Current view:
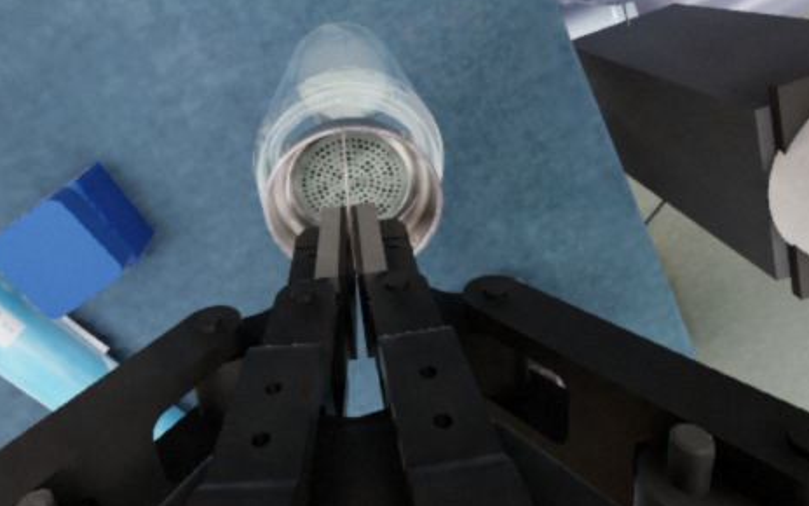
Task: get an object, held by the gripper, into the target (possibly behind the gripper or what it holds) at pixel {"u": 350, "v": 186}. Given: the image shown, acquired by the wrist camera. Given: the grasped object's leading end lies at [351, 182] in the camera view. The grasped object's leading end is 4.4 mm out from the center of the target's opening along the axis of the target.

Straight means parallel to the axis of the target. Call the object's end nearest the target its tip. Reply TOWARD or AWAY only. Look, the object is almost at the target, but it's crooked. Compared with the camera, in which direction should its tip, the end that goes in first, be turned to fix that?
AWAY
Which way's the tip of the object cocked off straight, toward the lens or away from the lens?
Toward
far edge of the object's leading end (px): [357, 239]
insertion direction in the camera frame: [-0.03, -0.32, 0.95]
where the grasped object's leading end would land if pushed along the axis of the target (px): [350, 177]
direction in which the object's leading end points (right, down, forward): [-0.03, -0.45, 0.89]
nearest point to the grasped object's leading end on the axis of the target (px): [350, 191]
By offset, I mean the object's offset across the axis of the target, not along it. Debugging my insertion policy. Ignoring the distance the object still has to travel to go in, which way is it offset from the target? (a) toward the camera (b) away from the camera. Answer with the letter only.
a
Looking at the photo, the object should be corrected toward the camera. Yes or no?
No
